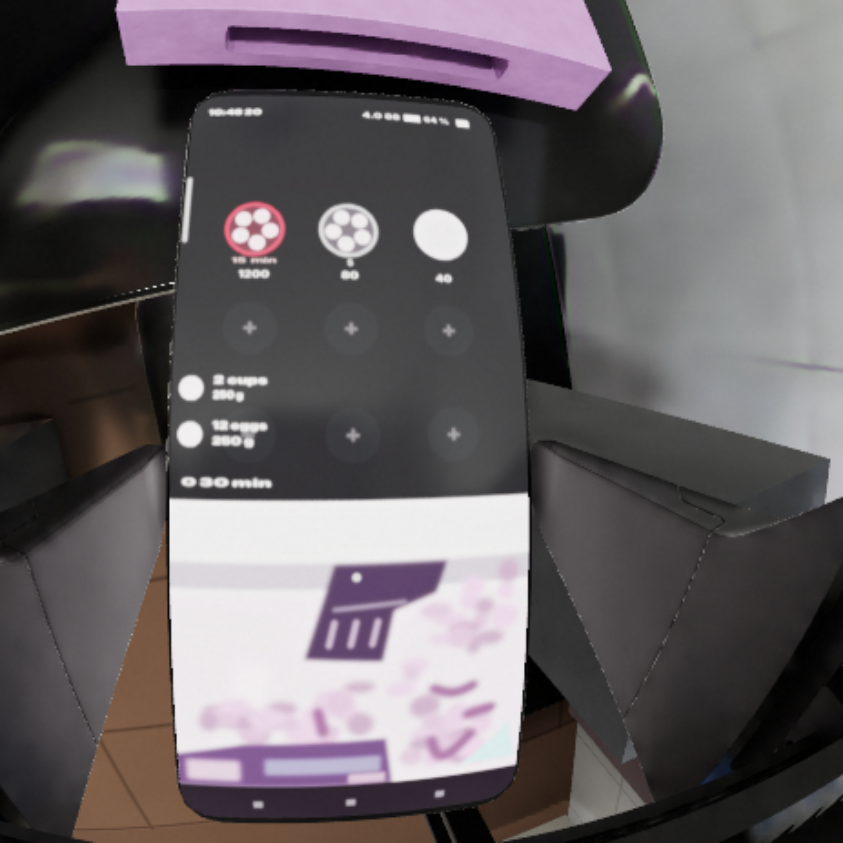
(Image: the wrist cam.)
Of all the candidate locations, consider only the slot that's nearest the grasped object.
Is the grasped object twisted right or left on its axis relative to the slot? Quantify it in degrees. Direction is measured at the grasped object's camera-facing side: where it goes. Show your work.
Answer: Across its leading end, its midline runs from x=211, y=97 to x=470, y=110
Matched to the slot, that would run from x=211, y=91 to x=467, y=115
So it's rolled about 4° left
So: left, 4 degrees
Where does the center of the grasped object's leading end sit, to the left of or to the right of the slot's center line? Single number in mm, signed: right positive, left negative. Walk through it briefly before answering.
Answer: Leading end at x=344, y=99, slot at x=372, y=50
Gap along the axis ≈ 15.1 mm
Pushed straight in, it lands at x=341, y=56
Its miss has a component of 31.0 px left
Scale that way ≈ 3.92 px/mm
Offset = 31.0 / 3.92 = 7.9 mm
So: -7.9
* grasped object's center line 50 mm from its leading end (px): x=351, y=289
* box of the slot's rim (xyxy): [224, 26, 507, 80]
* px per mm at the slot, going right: 3.9
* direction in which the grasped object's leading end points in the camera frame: [0.00, -0.98, 0.18]
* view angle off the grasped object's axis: 51 degrees
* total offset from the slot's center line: 8.1 mm
